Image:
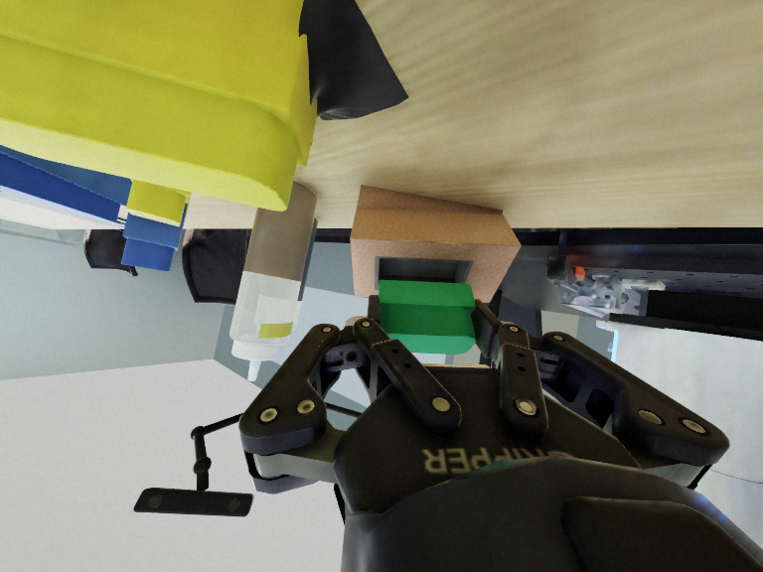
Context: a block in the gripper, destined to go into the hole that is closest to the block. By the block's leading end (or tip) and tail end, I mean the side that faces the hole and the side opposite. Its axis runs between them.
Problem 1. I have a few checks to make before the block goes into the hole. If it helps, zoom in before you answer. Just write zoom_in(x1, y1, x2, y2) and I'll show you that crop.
zoom_in(360, 220, 520, 380)
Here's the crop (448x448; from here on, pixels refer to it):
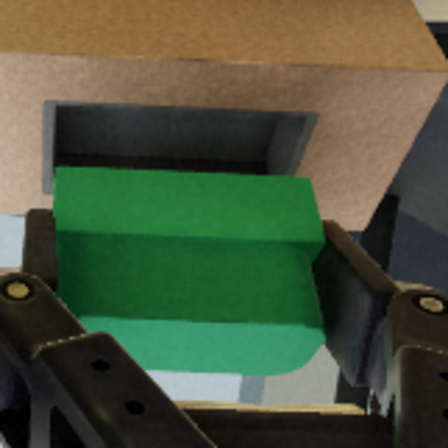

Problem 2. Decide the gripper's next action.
Tilt the block's tail end 5.9 degrees towards the camera, pivoting on its leading end. Move the block 0.9 mm right and 4.2 mm towards the camera. Then slide it straight in.

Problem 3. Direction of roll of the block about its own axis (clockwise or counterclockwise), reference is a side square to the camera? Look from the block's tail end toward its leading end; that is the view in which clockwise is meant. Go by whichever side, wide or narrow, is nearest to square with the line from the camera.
clockwise
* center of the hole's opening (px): (171, 157)
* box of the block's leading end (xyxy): [51, 165, 312, 245]
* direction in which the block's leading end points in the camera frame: [0.03, -0.79, 0.61]
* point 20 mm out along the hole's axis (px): (177, 212)
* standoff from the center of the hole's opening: 15.0 mm
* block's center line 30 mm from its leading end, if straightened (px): (183, 306)
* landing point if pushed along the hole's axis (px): (169, 168)
